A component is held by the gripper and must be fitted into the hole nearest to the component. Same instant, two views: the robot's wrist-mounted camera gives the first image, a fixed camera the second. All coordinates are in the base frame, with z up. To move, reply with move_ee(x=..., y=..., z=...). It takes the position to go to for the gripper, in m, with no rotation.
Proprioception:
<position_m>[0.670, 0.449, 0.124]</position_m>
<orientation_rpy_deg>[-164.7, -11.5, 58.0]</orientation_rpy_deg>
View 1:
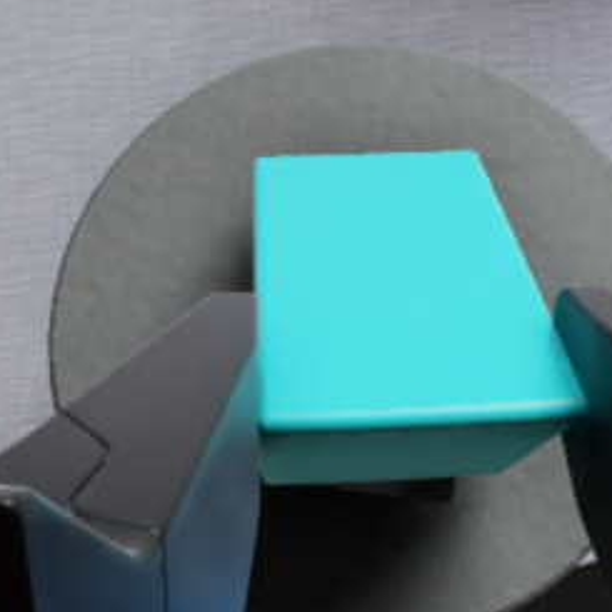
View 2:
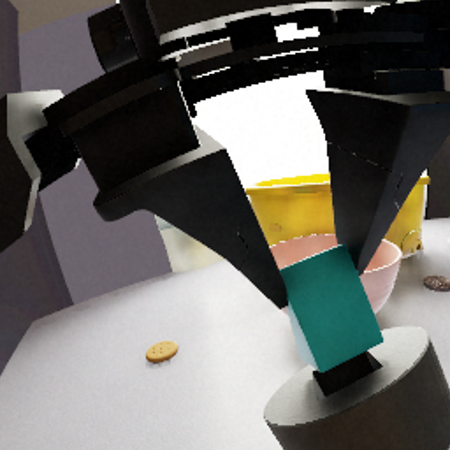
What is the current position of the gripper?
[0.670, 0.449, 0.124]
